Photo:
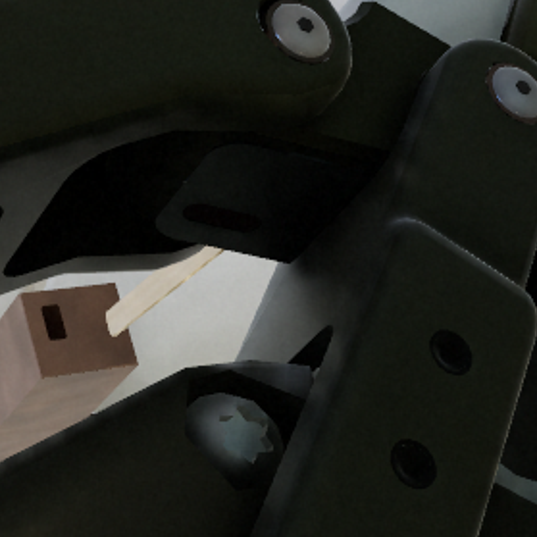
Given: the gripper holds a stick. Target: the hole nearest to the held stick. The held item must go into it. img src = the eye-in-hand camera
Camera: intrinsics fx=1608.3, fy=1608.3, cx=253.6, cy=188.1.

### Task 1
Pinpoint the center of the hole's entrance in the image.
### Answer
(53, 322)
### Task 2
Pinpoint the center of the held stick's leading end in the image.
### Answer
(110, 324)
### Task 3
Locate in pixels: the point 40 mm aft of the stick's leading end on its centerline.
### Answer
(182, 265)
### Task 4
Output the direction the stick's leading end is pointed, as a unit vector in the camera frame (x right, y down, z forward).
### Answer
[-0.37, 0.31, 0.88]
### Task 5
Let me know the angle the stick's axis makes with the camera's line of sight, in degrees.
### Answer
21.9 degrees
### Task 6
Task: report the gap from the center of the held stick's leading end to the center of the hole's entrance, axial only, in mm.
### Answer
18.8 mm
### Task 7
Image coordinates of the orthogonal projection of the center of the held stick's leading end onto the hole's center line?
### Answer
(86, 282)
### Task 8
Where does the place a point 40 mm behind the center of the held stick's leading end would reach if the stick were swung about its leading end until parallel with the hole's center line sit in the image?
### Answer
(195, 228)
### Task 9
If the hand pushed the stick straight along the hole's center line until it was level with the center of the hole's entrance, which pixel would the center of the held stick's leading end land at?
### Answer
(76, 362)
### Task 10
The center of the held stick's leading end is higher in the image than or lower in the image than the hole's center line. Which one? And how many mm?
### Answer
lower, 7.6 mm
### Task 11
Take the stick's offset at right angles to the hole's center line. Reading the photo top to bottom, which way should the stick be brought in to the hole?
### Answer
Toward the top
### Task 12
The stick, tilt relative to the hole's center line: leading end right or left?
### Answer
right
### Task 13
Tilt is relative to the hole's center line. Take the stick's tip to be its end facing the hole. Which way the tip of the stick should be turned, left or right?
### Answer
It should be turned to the left.
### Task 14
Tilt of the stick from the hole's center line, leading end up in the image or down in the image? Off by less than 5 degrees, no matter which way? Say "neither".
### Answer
up
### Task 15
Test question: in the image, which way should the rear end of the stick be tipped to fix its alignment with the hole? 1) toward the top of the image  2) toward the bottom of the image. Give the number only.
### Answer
1
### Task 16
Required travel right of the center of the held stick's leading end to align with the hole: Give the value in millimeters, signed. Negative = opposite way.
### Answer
-5.2
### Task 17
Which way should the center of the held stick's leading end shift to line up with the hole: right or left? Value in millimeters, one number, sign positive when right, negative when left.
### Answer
-5.2
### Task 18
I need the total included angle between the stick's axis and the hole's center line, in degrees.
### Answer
10.5 degrees
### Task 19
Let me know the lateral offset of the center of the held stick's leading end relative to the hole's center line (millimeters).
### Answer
9.2 mm
